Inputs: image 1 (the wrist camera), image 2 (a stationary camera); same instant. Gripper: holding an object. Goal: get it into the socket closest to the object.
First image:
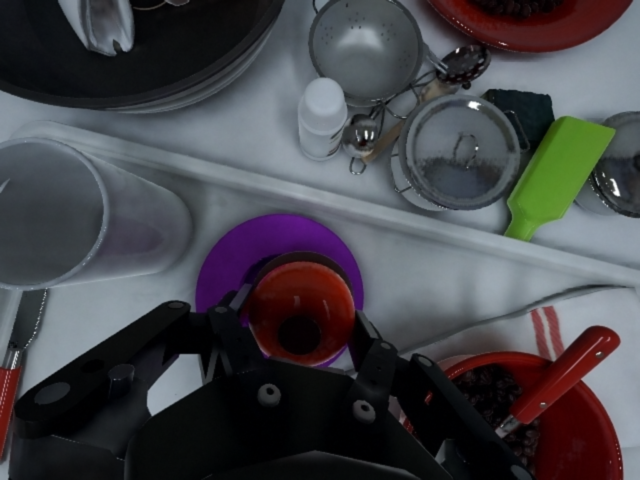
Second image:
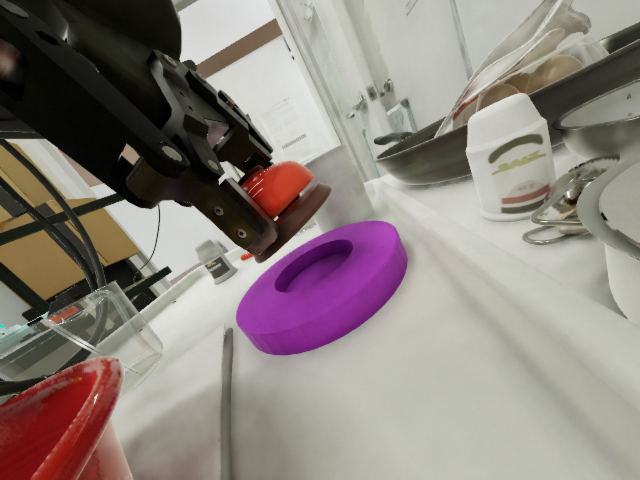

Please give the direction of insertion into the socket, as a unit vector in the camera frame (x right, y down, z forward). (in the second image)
[0.47, 0.84, 0.28]

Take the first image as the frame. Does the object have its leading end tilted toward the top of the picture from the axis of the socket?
yes

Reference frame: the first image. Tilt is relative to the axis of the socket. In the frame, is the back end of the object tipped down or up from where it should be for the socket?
down

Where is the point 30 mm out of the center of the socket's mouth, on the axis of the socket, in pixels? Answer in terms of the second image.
(294,232)

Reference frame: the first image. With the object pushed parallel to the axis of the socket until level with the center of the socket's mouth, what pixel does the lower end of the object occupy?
(304,290)

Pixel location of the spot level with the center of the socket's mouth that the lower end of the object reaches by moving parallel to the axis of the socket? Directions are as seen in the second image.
(320,269)

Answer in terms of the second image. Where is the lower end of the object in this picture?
(295,225)

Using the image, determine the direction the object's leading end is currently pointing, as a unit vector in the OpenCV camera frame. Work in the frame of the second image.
[0.69, 0.68, 0.25]

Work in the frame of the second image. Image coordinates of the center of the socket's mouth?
(312,263)

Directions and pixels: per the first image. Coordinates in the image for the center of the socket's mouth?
(280,296)

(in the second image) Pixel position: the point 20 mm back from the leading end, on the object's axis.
(273,204)

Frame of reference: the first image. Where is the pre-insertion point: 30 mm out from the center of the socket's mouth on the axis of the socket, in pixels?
(276,304)

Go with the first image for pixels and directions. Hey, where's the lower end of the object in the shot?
(303,299)

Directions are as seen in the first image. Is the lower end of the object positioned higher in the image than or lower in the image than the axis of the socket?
higher

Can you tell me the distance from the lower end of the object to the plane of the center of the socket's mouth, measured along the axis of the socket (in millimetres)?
38.2

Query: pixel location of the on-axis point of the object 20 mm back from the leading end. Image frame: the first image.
(301,314)
